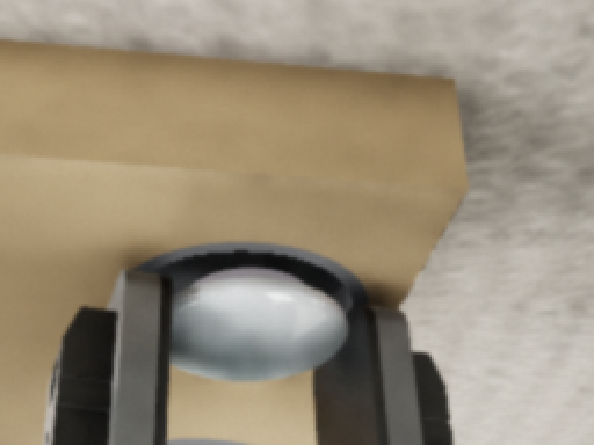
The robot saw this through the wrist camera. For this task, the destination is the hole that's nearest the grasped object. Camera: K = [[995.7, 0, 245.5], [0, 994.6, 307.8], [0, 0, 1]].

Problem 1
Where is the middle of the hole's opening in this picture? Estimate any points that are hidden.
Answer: (240, 308)

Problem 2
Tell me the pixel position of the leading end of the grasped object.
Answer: (247, 301)

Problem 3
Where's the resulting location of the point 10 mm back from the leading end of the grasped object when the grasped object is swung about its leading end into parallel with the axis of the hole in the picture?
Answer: (248, 361)

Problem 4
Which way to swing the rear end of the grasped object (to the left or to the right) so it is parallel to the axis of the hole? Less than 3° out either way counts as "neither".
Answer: neither

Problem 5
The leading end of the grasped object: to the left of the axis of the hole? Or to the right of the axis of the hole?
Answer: right

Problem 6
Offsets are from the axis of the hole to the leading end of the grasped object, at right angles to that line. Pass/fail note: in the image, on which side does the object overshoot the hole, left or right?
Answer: Right

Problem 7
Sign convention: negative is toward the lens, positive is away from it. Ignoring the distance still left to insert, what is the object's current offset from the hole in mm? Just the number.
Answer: -3.2

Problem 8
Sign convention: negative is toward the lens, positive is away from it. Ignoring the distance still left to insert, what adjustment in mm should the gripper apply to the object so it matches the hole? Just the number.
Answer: 3.2

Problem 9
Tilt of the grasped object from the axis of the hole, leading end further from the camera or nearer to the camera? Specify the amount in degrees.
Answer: further, 2°

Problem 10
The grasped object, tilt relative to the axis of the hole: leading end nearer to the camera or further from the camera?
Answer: further
